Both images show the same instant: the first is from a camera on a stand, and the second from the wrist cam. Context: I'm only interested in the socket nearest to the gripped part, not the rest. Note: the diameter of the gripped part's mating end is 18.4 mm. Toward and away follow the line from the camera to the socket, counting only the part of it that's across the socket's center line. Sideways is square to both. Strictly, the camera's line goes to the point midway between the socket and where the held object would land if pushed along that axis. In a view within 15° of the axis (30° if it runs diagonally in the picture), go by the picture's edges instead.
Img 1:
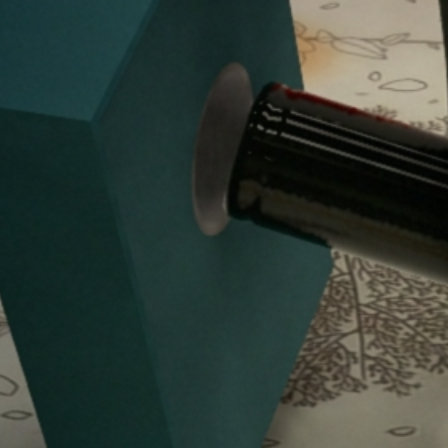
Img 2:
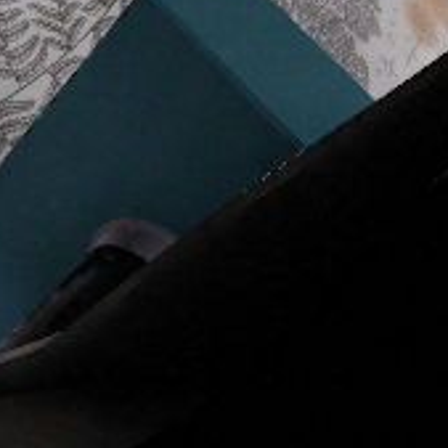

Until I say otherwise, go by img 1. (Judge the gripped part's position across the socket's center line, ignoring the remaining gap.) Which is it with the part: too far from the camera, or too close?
Too close to the camera, 1.8 mm.
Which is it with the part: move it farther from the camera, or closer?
Move it farther from the camera, 1.8 mm.
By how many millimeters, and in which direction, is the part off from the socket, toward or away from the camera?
1.8 mm toward the camera
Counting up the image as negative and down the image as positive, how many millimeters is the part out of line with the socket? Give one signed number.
-0.7 mm
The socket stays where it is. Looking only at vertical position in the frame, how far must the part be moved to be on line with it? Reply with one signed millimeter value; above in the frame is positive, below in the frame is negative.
-0.7 mm
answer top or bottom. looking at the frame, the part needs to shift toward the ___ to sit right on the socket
bottom
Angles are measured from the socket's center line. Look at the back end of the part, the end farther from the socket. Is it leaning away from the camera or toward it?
Away
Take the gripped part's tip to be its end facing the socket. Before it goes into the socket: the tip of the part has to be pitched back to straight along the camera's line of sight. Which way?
Away from the lens
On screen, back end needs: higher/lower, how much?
Higher, 9°
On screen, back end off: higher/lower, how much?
Lower, 9°
